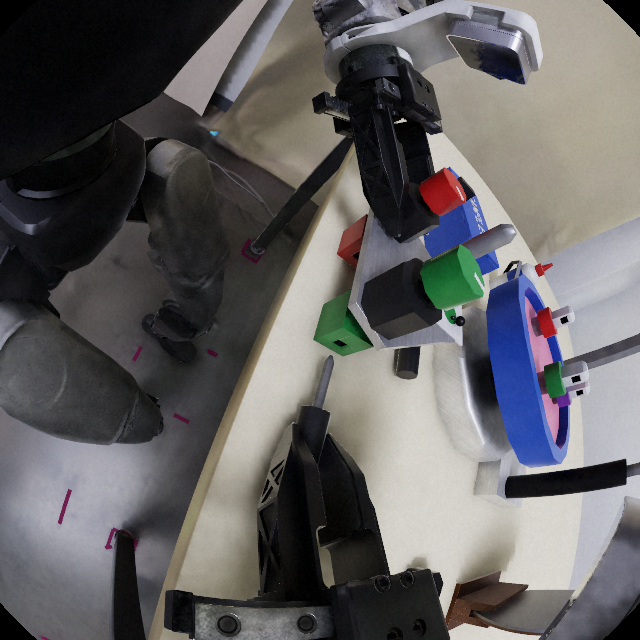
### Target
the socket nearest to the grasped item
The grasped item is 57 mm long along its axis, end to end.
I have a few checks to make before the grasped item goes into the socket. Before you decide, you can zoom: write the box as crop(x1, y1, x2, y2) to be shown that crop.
crop(270, 300, 390, 420)
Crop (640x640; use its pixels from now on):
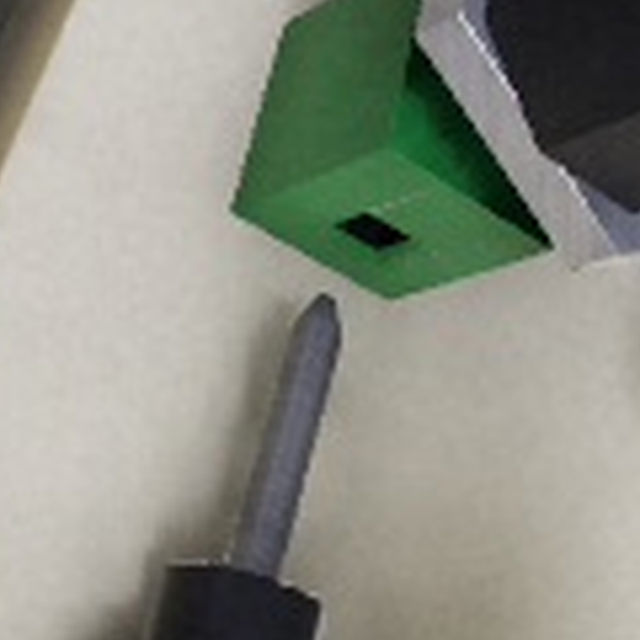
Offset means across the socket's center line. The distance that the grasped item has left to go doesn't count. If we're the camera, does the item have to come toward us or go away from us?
away from us
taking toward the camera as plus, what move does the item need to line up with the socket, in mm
-4 mm
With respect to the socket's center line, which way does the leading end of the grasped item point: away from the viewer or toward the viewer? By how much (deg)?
Toward, 1 deg
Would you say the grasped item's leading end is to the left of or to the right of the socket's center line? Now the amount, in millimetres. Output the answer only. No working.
Left, 3 mm
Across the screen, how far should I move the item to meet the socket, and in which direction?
3 mm to the right
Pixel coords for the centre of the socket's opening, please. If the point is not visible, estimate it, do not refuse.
[372, 235]
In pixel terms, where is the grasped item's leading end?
[326, 296]
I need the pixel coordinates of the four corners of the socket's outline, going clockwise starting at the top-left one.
[329, 229], [368, 214], [415, 241], [375, 256]
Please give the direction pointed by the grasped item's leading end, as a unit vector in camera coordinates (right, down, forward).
[0.25, -0.83, 0.49]
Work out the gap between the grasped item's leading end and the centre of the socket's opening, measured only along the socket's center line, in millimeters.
9 mm
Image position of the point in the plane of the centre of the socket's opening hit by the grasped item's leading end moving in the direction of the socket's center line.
[348, 211]
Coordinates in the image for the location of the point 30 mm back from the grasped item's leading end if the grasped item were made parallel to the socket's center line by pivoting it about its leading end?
[246, 595]
